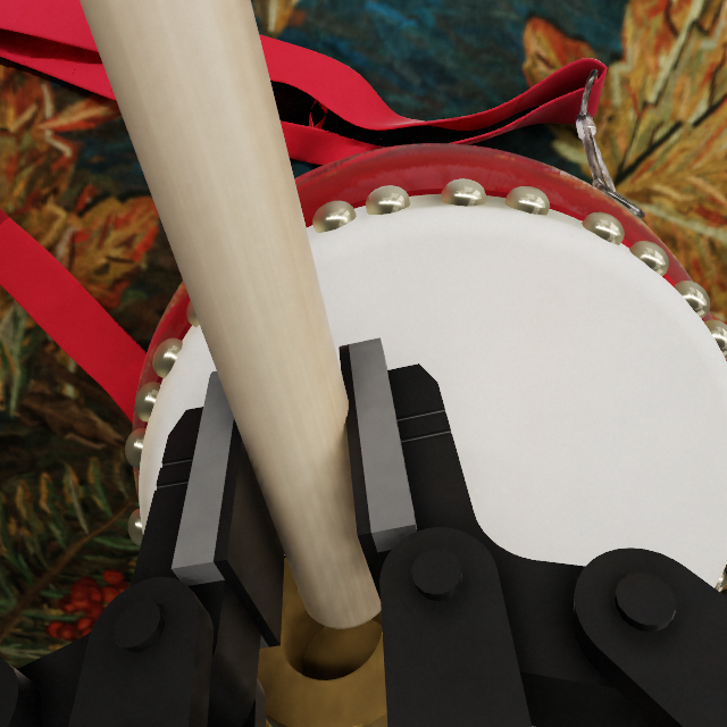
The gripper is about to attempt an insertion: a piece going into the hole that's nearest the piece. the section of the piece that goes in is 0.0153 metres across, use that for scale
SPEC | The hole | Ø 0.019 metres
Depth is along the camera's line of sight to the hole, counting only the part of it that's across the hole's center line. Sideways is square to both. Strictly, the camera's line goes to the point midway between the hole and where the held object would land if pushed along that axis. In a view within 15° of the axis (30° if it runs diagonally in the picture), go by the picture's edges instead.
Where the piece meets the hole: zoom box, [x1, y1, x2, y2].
[100, 277, 550, 727]
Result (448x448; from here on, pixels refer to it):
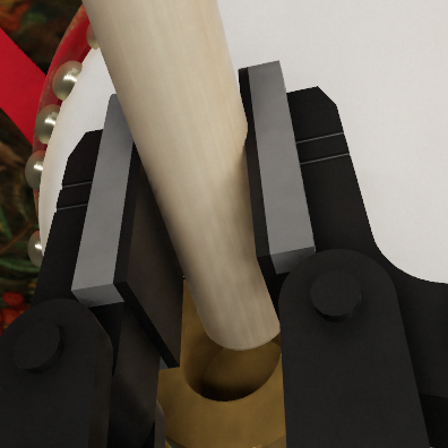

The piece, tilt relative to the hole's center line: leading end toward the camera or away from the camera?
toward

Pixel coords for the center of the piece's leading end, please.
[247, 315]

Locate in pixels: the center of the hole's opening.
[229, 345]

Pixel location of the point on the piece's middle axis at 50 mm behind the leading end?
[167, 52]

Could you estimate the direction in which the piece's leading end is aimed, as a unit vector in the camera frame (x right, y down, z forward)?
[0.20, 0.86, 0.47]

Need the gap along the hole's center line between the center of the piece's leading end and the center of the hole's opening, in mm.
10 mm

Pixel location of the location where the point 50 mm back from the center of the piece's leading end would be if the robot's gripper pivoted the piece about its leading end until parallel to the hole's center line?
[160, 103]

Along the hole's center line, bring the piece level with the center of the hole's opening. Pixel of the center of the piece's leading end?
[258, 341]

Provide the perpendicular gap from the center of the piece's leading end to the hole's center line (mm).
5 mm
